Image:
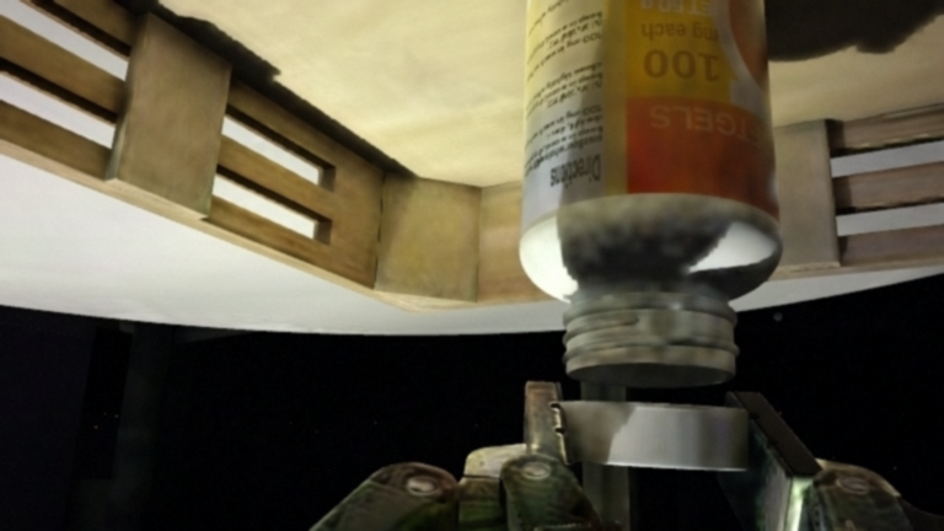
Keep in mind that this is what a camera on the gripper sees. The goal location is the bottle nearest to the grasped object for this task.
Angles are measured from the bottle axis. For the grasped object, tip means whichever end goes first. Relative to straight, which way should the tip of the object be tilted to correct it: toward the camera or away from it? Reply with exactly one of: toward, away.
away

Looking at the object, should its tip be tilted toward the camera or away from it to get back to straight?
away

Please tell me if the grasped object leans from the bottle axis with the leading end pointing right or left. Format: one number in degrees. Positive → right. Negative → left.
1

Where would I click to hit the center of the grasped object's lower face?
(647, 407)

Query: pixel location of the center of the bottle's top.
(649, 376)

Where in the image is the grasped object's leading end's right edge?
(748, 411)

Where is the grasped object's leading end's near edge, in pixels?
(646, 402)

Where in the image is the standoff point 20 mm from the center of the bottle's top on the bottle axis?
(651, 474)

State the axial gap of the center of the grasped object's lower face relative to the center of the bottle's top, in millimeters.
6.4 mm

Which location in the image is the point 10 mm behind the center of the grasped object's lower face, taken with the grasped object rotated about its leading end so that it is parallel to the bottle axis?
(648, 456)

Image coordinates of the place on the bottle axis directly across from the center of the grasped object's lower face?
(649, 407)

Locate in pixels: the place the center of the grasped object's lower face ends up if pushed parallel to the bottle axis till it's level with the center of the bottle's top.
(646, 376)
